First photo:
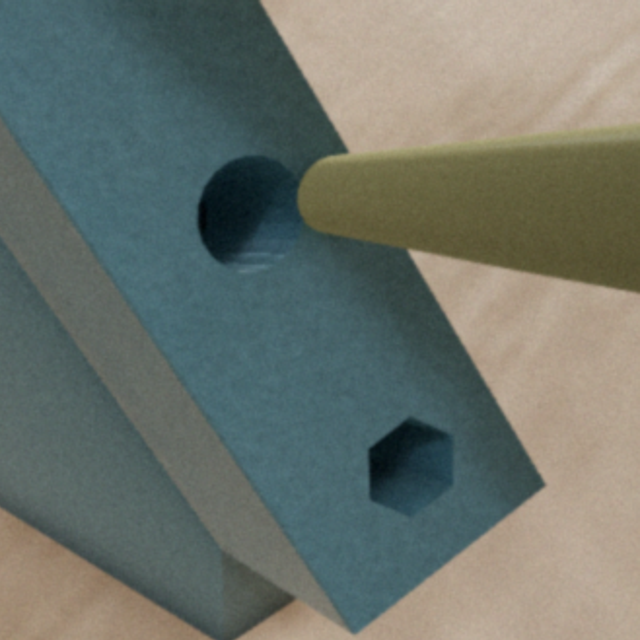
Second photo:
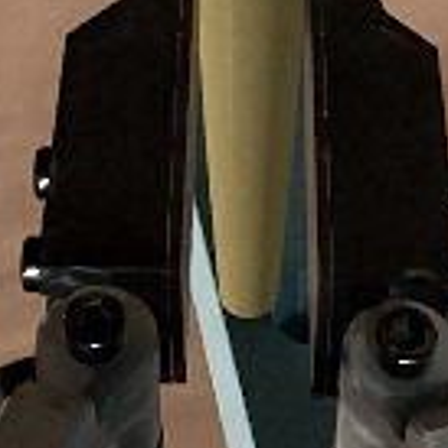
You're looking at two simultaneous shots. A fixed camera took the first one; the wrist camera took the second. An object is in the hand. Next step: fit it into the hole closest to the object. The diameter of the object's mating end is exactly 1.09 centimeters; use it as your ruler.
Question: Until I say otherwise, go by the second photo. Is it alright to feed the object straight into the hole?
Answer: No. Tilt the object's rear end 4° toward the camera, pivoting on its leading end. Move the object 10 mm right and 2 mm toward the camera. Then push it straight in.
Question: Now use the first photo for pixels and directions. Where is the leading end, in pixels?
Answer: (332, 194)
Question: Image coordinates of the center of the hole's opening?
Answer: (251, 214)
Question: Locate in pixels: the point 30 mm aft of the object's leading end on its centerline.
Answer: (539, 203)
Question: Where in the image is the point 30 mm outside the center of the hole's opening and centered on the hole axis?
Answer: (431, 204)
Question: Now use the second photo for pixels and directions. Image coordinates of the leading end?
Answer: (248, 292)
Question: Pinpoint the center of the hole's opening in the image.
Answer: (314, 305)
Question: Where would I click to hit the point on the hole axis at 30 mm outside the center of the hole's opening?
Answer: (318, 179)
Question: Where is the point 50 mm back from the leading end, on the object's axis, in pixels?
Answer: (251, 48)
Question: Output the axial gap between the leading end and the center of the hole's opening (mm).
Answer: 0 mm
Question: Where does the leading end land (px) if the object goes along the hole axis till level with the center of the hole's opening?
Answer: (248, 294)
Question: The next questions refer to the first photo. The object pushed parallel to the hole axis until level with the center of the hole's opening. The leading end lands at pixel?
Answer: (330, 194)
